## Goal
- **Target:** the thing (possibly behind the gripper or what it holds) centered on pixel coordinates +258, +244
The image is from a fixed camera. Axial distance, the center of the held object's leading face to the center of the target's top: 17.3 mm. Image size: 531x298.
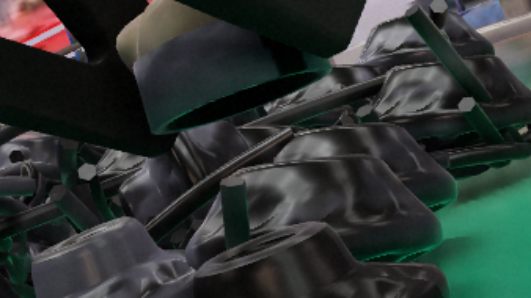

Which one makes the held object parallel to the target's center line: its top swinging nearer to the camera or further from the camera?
nearer

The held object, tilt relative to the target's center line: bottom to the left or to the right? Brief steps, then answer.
Bottom at [242, 101]
10 mm back along its center line: [216, 30]
If it were straight, that would be at [214, 29]
The difference has a component of 2.4 px to the right
At about 7.67 px/mm, that's 2.4 / 7.67 = 0.3 mm
Its top leans asin(0.3 / 10) = 2° that way, so its bottom points to the left
Answer: left

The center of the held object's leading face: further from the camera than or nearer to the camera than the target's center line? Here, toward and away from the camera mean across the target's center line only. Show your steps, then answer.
Bottom at [242, 101], target at [258, 244]
Gap along the axis ≈ 17.3 mm
Pushed straight on, it lands at [291, 224]
Its miss has a component of 6.9 px further from the camera
Scale that way ≈ 0.94 px/mm
Offset = 6.9 / 0.94 = 7.3 mm
Answer: further

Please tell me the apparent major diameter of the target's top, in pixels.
147 px

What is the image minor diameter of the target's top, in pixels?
18 px

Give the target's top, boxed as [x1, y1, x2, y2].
[189, 217, 326, 273]

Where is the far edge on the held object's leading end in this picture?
[245, 112]

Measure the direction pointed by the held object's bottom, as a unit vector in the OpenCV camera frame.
[0.33, 0.93, -0.15]

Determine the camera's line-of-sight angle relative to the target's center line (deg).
83 deg

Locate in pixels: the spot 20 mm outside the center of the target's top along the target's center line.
[199, 96]
